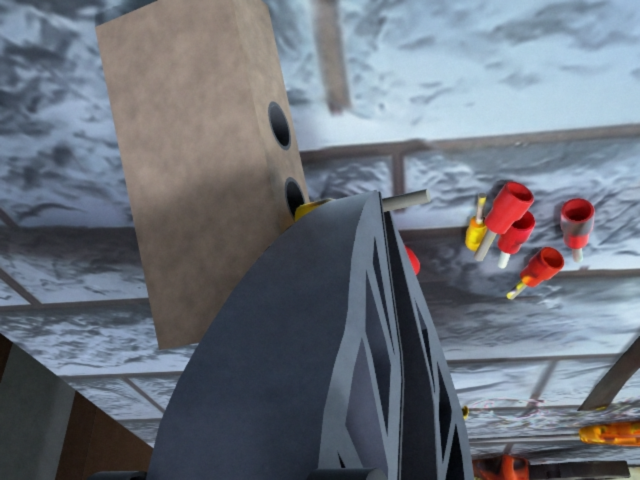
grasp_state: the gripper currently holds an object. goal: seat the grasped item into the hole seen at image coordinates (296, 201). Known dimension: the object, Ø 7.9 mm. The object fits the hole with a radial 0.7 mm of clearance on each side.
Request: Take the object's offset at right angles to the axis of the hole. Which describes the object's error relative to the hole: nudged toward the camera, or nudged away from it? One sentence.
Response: It's nudged toward the camera.

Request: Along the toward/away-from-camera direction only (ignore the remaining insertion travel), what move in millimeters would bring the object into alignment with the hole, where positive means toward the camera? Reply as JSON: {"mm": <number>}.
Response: {"mm": -5.9}

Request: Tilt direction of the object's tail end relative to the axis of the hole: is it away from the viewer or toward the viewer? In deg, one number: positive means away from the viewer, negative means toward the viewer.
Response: -7

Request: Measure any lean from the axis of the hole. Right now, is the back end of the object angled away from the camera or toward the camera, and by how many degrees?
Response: Toward the camera, 7 degrees
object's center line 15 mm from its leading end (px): (368, 208)
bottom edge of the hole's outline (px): (301, 222)
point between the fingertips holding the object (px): (332, 211)
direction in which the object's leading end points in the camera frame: [-0.87, 0.20, 0.45]
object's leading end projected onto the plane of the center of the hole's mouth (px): (292, 227)
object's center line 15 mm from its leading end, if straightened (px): (371, 207)
